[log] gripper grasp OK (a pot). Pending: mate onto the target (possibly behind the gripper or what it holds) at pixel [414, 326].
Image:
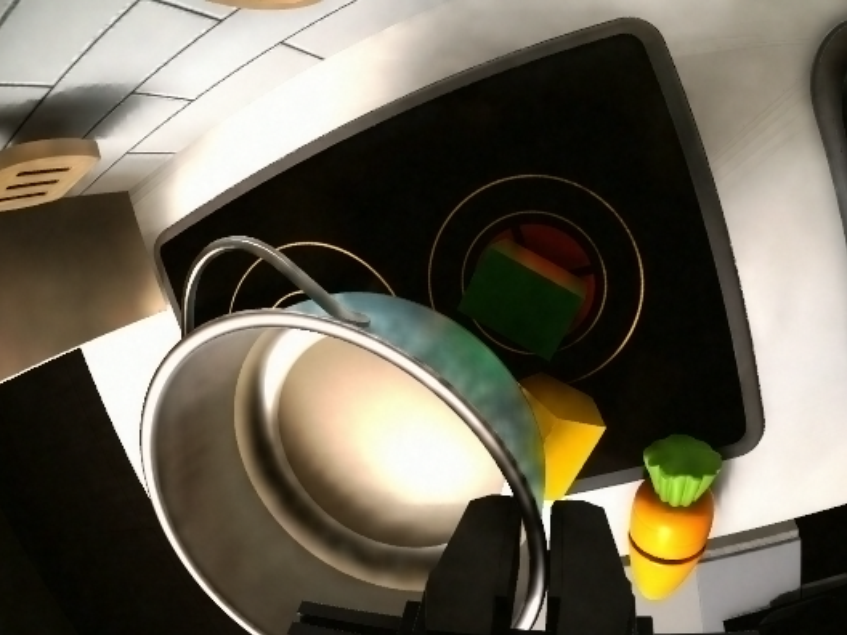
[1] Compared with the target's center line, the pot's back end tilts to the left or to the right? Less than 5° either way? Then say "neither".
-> neither

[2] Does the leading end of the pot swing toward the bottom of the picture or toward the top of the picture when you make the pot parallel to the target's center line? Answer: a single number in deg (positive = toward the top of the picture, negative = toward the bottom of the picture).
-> -1

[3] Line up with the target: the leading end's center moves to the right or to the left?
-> Left

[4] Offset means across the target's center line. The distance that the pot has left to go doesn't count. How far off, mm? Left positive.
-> -13.4 mm

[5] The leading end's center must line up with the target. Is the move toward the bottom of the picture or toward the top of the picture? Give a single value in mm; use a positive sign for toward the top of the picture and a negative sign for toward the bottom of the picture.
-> 23.5

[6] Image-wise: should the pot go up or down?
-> Up
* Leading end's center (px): (384, 447)
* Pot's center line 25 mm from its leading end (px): (353, 486)
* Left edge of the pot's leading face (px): (265, 430)
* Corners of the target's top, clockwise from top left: (157, 247), (637, 27), (749, 441), (280, 528)
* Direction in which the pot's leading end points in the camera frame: [0.24, -0.36, 0.90]
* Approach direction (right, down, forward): [0.24, -0.34, 0.91]
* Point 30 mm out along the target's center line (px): (388, 345)
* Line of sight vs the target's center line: 24°
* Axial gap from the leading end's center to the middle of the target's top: 69.9 mm
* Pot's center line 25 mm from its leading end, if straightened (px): (353, 484)
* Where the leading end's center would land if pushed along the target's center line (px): (443, 378)
